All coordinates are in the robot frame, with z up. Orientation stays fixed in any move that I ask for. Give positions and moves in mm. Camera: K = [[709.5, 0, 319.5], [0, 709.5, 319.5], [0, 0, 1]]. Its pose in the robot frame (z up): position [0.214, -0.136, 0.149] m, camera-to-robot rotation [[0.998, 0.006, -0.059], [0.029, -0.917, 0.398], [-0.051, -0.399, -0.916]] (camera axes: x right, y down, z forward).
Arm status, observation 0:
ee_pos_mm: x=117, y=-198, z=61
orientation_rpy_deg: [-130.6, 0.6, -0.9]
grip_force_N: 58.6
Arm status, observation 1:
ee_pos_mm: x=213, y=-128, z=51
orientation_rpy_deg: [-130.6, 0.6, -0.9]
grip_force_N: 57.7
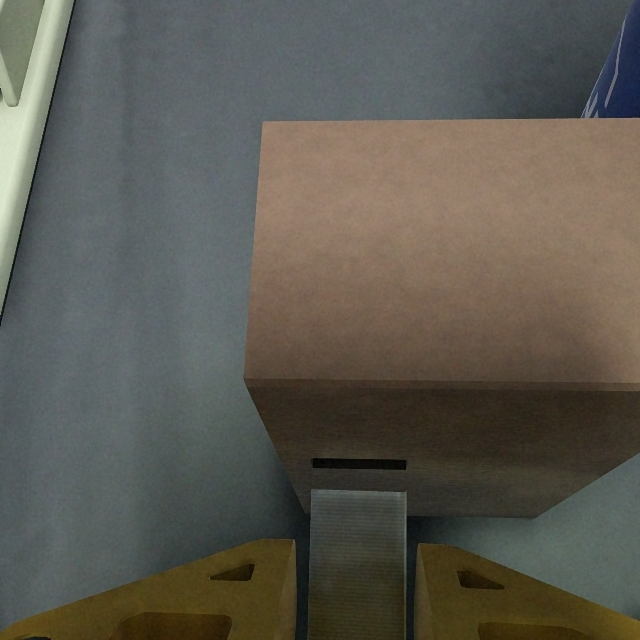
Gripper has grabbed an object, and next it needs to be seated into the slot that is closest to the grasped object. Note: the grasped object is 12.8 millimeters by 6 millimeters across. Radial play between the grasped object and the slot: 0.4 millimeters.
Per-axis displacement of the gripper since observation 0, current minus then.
x=96, y=70, z=-10
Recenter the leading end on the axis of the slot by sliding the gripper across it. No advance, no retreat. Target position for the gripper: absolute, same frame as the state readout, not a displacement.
x=213, y=-128, z=51
